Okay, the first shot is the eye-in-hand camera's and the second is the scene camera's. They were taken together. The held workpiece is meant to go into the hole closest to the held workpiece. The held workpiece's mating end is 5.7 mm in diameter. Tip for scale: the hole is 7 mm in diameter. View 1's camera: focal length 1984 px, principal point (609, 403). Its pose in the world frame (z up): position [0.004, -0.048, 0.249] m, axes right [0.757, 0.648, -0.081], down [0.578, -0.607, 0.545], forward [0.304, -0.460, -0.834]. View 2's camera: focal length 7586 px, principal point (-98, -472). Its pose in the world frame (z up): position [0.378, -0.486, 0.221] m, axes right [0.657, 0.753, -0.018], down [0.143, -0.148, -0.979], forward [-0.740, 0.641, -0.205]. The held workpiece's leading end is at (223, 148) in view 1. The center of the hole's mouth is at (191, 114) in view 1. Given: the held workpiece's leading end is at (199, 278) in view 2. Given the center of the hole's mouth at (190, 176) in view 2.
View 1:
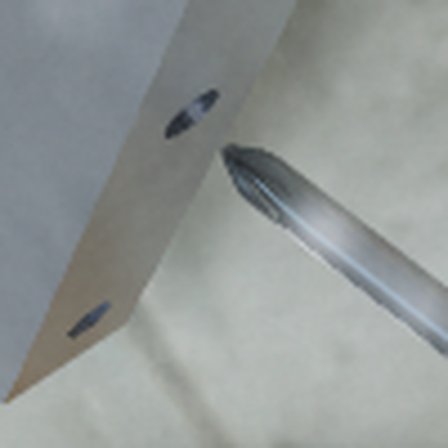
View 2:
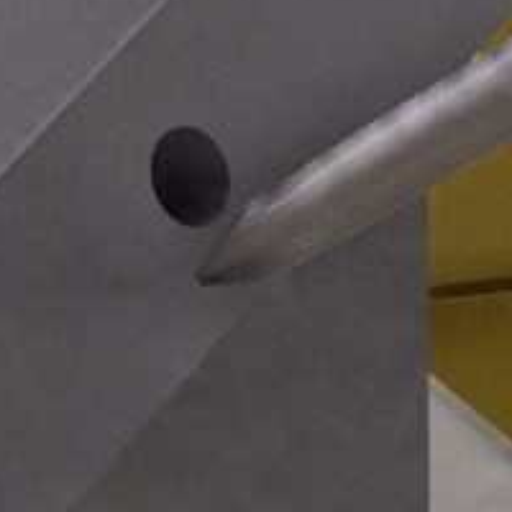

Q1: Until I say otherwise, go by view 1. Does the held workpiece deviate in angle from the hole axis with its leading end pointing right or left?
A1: Left
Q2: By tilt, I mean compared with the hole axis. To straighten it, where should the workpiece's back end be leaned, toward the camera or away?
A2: It should be leaned away from the camera.
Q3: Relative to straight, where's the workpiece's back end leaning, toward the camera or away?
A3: It's leaning toward the camera.
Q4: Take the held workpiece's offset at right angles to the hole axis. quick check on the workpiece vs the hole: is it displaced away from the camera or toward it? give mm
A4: away from the camera, 7.8 mm
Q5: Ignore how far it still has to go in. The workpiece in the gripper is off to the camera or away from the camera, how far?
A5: Away from the camera, 7.8 mm.
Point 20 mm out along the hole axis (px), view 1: (326, 263)
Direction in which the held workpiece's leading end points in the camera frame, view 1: [-0.73, -0.56, 0.39]
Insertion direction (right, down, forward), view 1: [-0.67, -0.74, 0.03]
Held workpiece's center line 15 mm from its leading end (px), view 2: (367, 176)
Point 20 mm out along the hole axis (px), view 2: (382, 126)
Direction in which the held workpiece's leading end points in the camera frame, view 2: [-0.72, 0.50, 0.48]
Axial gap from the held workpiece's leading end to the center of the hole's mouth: 2.7 mm
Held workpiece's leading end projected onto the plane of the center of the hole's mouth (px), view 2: (174, 284)
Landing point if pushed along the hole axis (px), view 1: (206, 129)
